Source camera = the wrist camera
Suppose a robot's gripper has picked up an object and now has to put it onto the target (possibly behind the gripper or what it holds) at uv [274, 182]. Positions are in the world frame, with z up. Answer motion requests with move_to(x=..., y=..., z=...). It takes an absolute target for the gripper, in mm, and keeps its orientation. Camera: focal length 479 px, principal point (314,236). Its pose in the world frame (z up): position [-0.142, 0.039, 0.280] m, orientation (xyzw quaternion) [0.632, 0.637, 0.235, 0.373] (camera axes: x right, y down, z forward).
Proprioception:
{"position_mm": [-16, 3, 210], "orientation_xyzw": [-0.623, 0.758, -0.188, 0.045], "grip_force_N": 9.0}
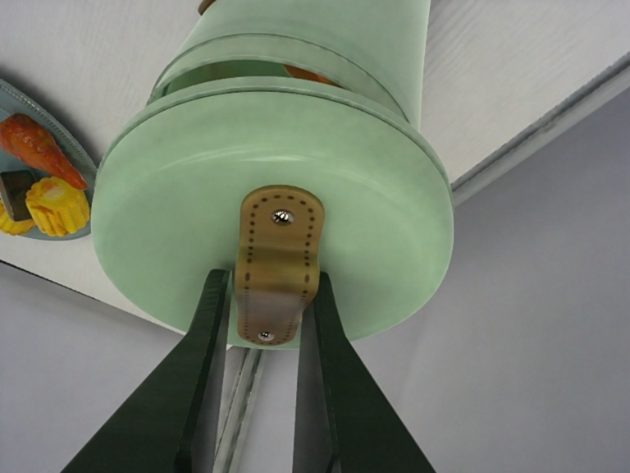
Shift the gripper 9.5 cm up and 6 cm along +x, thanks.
move_to(x=44, y=3, z=305)

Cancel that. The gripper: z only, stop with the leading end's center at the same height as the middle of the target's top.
move_to(x=-16, y=3, z=185)

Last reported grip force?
9.0 N
